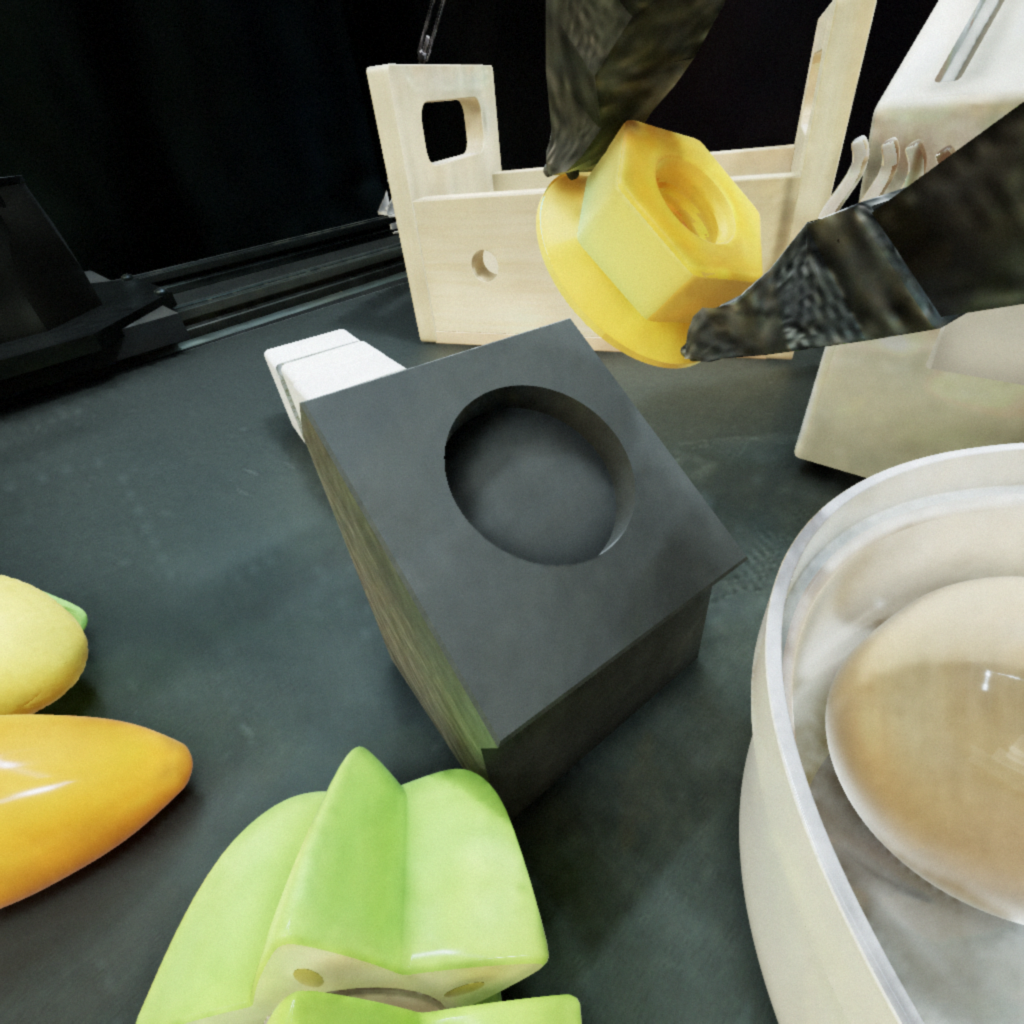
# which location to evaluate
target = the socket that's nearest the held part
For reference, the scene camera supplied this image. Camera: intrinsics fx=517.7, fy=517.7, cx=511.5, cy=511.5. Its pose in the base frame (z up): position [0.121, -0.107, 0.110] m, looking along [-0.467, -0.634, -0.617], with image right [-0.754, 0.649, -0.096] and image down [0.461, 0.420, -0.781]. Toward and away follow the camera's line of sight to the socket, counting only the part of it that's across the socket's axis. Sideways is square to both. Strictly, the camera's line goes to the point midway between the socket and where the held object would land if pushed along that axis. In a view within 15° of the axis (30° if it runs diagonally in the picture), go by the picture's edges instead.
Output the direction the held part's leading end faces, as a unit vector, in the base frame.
[0.08, -0.69, -0.72]
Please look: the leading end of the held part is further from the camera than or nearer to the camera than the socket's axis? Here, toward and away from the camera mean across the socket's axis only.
further
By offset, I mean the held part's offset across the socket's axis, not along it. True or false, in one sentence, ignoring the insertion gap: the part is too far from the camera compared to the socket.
True, it is too far from the camera.
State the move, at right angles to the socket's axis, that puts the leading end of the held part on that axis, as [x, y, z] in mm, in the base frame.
[16.1, 10.6, -7.4]
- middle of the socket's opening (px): x=544, y=468
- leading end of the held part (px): x=636, y=268
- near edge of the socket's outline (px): x=495, y=545
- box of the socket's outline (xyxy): [444, 385, 634, 565]
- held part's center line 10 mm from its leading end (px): x=683, y=215
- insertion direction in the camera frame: [-0.29, 0.40, 0.87]
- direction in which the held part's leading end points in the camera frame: [-0.44, 0.31, 0.84]
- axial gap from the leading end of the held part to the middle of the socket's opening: 28.4 mm
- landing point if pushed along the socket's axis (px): x=564, y=383
